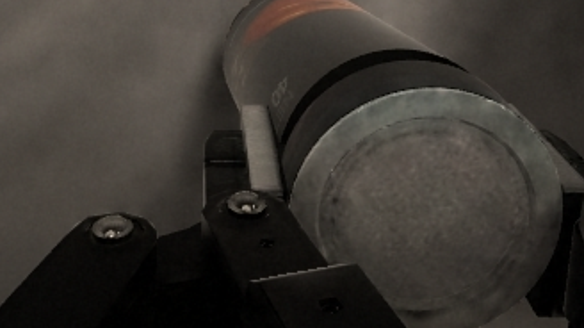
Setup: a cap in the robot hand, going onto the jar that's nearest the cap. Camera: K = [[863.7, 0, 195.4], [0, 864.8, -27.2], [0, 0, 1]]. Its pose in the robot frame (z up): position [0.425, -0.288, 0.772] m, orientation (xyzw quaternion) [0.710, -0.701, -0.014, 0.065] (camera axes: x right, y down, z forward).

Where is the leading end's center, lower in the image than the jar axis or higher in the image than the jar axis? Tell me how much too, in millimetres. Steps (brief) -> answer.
Leading end at [404, 180], jar at [395, 166]
Gap along the axis ≈ 6.5 mm
Pushed straight on, it lands at [392, 166]
Its miss has a component of 0.3 px toward the top of the picture
Scale that way ≈ 5.78 px/mm
Offset = 0.3 / 5.78 = 0.1 mm
So: 0.1 mm higher
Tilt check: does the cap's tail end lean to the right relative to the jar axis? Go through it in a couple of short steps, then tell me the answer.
Leading end at [404, 180]
10 mm back along its center line: [421, 210]
If it were straight, that would be at [425, 203]
The difference has a component of 3.9 px to the left
At about 6.57 px/mm, that's 3.9 / 6.57 = 0.6 mm
Its tail end leans asin(0.6 / 10) = 3° that way, so its leading end points to the right
So: No
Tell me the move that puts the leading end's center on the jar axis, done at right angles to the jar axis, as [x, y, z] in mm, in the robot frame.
[0.0, -0.4, 0.0]
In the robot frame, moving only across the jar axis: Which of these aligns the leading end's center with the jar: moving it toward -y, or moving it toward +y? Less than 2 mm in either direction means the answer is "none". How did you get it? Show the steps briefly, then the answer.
Move to the right ≈ 0.4 mm, along [0.02, -1.00, 0.00]
Move toward the bottom of the picture ≈ 0.1 mm, along [-1.00, -0.02, 0.00]
y: 0.4 × -1.0 + 0.1 × -0.02 = -0.4 mm
So: none
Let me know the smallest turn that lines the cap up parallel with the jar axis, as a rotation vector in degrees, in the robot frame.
[3, 7, 0]
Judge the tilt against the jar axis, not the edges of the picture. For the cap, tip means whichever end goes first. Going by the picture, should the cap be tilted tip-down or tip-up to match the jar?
tip-down
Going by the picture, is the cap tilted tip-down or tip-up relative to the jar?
tip-up
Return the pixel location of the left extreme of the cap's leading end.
[278, 179]
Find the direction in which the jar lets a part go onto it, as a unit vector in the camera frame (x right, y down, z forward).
[-0.07, -0.11, 0.99]
